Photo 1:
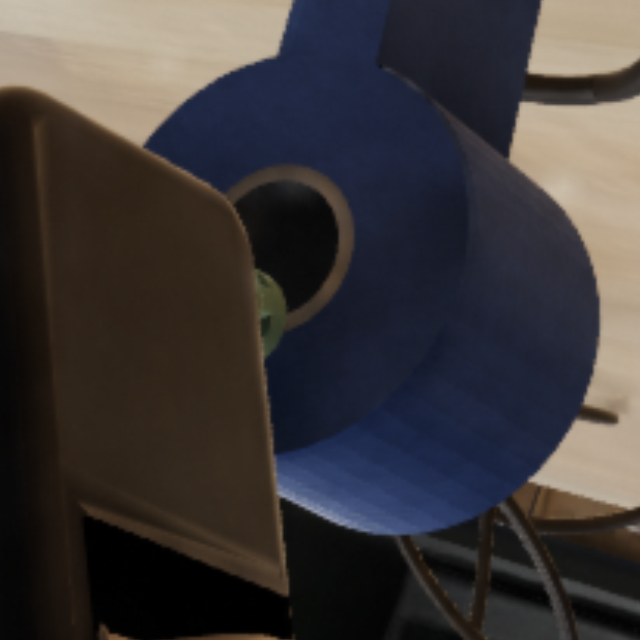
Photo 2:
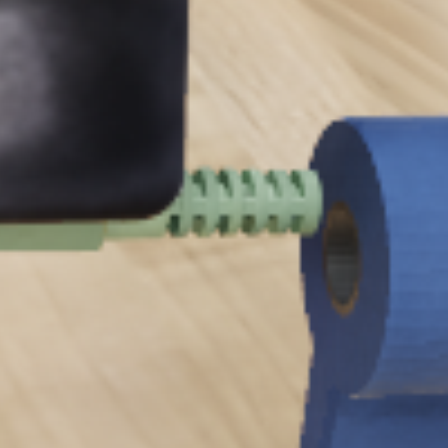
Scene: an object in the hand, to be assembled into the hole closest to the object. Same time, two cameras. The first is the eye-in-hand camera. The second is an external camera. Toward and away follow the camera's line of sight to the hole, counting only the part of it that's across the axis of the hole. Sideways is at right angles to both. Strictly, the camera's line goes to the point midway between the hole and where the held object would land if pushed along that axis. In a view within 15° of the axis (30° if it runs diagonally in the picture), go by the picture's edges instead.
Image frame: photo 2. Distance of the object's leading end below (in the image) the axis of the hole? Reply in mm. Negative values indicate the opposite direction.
-5
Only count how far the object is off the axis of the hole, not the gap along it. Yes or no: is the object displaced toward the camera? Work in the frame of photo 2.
Yes
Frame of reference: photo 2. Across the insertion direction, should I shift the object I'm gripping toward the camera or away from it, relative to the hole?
I should shift it away from the camera.
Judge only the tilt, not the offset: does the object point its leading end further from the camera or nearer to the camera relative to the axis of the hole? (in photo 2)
Further
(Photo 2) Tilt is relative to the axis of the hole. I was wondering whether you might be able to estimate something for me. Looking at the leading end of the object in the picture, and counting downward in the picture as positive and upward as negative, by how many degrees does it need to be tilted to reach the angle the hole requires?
-2°
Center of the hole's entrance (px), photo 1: [273, 248]
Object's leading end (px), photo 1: [243, 320]
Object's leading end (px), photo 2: [311, 202]
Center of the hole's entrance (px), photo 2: [341, 258]
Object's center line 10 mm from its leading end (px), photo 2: [200, 202]
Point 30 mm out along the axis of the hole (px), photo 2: [3, 272]
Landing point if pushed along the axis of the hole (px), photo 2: [345, 201]
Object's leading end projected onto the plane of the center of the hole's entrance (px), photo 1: [270, 336]
